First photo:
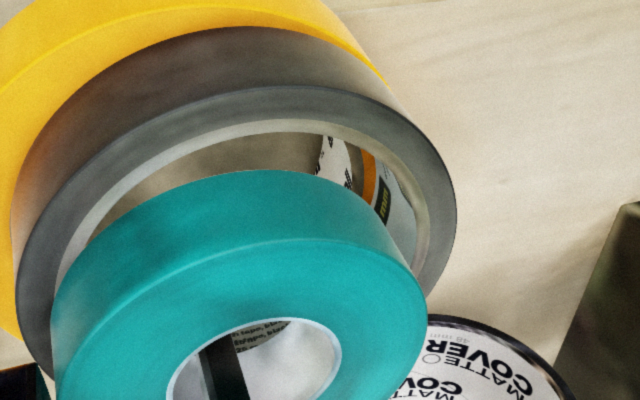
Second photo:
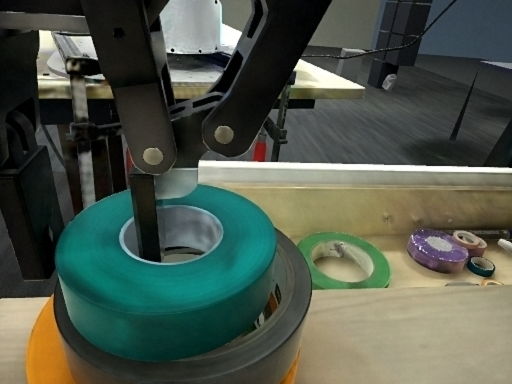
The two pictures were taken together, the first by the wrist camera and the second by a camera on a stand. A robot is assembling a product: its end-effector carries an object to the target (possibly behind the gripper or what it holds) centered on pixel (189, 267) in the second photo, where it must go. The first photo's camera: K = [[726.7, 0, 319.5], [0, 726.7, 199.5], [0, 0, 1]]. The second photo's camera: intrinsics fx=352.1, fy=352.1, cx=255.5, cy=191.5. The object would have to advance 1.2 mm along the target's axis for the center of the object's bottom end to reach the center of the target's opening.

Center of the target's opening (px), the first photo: (254, 280)
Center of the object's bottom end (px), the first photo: (232, 305)
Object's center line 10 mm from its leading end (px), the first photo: (244, 341)
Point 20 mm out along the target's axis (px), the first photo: (283, 353)
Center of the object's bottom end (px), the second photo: (175, 274)
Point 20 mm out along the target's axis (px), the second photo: (189, 225)
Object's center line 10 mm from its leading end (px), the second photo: (174, 253)
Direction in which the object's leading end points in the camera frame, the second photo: [-0.07, 0.87, 0.49]
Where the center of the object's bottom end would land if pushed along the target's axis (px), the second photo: (175, 276)
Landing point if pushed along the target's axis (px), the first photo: (231, 301)

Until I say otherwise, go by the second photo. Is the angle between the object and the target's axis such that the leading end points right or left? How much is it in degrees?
1 degree right

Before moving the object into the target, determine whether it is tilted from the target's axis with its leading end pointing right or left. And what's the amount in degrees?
1 degree right

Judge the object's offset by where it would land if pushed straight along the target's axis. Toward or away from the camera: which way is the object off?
Toward the camera

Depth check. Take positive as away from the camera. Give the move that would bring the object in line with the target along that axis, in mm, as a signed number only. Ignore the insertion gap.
+4.4
